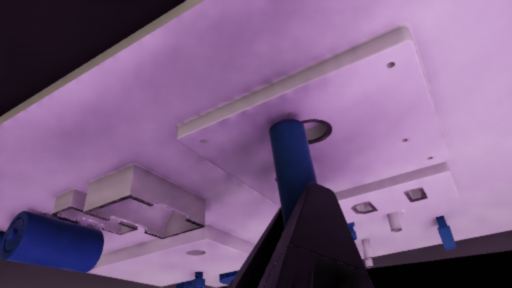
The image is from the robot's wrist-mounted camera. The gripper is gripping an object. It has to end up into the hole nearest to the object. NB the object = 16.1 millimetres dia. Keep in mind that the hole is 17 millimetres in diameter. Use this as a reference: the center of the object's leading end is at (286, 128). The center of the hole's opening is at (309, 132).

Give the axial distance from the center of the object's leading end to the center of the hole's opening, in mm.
5 mm
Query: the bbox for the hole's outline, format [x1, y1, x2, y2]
[291, 122, 326, 142]
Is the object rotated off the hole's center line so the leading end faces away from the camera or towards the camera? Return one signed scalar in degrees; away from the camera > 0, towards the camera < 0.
+1
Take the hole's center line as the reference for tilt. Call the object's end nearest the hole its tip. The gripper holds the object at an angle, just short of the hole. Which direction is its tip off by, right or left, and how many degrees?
Left, 3 degrees
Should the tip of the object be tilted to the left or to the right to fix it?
The tip should be tilted to the right.
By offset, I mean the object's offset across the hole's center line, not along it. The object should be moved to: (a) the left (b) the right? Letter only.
b
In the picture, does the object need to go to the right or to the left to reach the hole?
It needs to go to the right.
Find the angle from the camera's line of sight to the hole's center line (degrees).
57°
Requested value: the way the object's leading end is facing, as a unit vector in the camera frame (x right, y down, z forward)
[-0.11, -0.83, 0.54]
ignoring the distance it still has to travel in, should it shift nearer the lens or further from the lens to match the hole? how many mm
further from the lens, 13 mm
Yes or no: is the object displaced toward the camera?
Yes
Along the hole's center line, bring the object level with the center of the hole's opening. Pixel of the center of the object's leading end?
(285, 120)
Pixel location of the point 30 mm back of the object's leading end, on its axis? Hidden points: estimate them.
(298, 189)
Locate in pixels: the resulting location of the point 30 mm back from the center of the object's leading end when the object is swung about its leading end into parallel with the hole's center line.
(294, 190)
